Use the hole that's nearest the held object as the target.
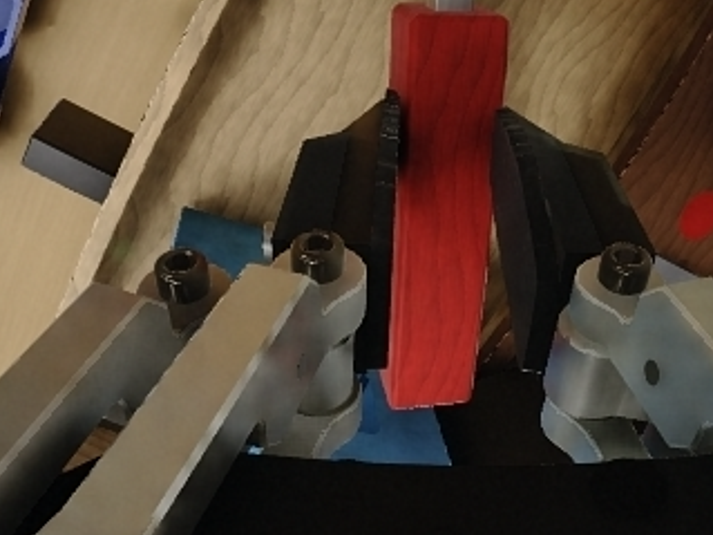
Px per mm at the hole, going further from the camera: 2.7
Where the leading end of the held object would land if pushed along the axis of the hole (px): (402, 420)
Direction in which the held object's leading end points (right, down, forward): [-0.03, 0.96, 0.27]

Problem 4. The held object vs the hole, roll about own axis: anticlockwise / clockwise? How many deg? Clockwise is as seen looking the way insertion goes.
Anticlockwise, 1°

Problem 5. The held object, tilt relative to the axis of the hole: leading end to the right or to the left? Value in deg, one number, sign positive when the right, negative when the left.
19
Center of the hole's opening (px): (331, 395)

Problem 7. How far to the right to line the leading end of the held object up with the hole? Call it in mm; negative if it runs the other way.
-17.0

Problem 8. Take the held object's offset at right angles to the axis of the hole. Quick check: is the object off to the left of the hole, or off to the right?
It's off to the right.
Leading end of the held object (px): (422, 384)

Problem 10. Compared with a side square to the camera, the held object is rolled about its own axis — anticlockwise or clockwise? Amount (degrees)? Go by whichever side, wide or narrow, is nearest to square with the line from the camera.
Anticlockwise, 16°

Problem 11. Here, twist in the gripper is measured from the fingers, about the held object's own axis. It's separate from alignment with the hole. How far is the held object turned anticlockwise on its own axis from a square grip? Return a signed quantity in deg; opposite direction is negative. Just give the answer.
12
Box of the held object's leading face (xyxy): [375, 358, 472, 414]
